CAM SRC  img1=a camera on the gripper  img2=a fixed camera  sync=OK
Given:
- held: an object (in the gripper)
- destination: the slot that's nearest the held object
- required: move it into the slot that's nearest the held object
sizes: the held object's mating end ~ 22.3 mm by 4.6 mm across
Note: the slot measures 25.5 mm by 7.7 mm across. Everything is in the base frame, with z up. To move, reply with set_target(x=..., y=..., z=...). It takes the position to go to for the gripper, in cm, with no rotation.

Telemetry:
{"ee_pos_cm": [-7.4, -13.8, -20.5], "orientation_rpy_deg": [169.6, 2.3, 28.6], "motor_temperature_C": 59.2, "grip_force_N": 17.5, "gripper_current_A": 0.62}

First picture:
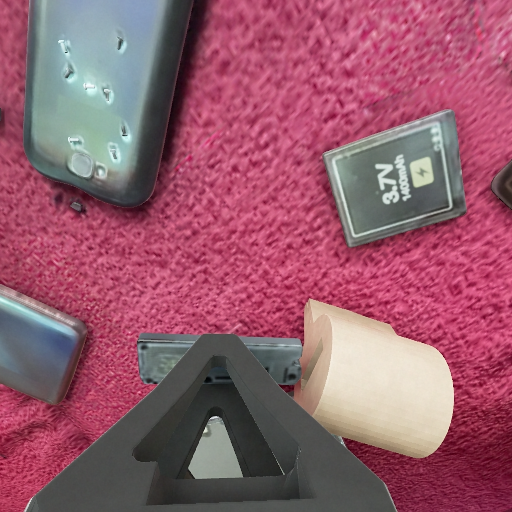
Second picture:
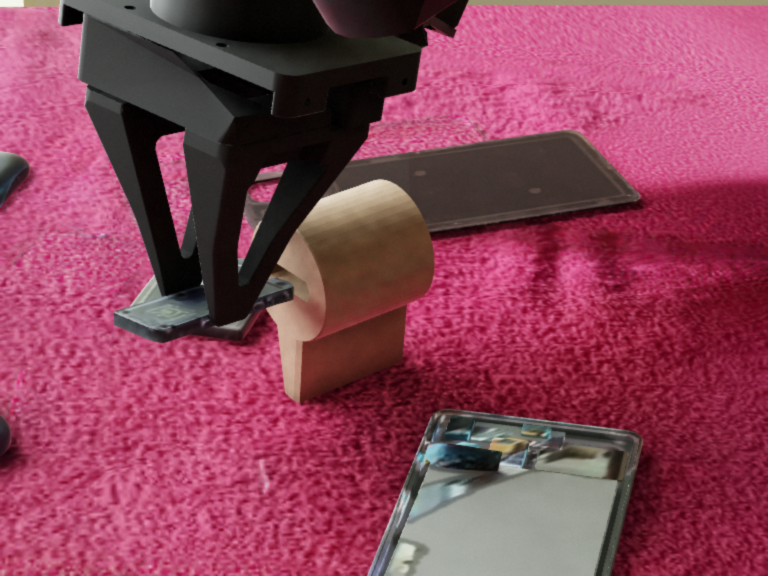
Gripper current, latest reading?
0.62 A
